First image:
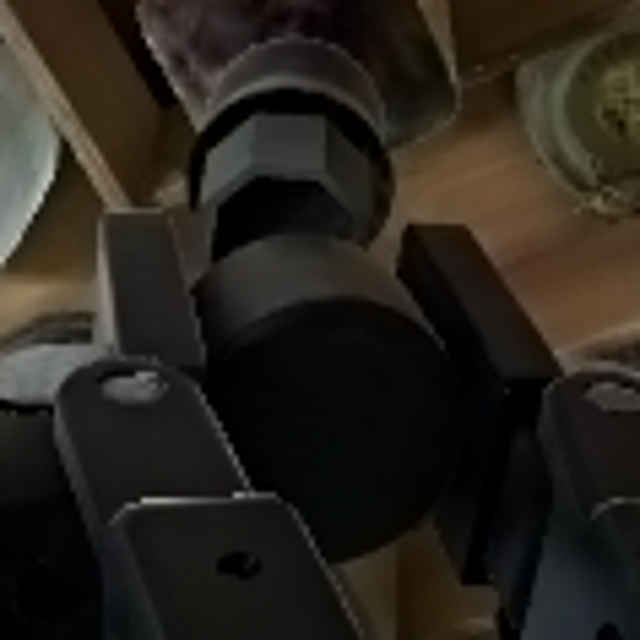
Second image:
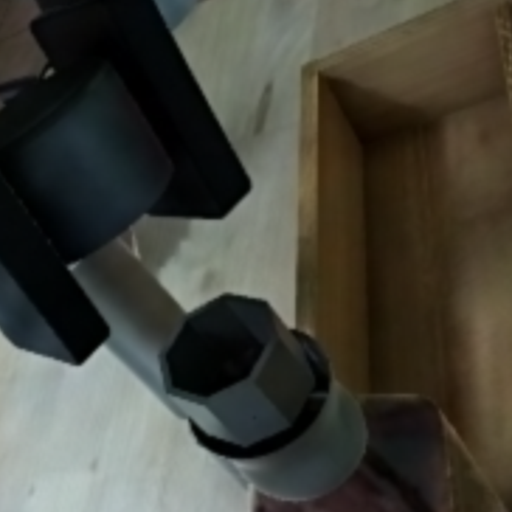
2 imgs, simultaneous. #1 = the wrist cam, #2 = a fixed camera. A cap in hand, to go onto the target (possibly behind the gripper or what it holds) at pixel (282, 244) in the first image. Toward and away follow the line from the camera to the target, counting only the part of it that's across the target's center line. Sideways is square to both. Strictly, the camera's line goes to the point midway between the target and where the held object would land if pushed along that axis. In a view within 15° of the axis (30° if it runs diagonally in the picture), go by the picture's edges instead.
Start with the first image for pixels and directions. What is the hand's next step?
Swing the cap's tail end 12.0 degrees left and 10.7 degrees farther from the camera, pivoting on its leading end. Shift the cap 2 mm left and 5 mm farther from the camera. Then push it straight on.
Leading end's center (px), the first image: [293, 359]
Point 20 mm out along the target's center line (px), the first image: [273, 338]
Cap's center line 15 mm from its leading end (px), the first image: [321, 427]
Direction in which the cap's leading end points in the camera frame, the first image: [0.00, -0.42, 0.91]
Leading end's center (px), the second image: [94, 214]
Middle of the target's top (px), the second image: [215, 347]
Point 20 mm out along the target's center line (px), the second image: [152, 277]
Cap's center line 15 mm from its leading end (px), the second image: [37, 131]
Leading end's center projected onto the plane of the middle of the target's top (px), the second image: [197, 329]
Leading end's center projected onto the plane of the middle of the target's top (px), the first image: [305, 205]
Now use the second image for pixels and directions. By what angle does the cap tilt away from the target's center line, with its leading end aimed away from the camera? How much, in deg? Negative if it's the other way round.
-14.6
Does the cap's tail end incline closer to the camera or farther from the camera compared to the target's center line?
Farther
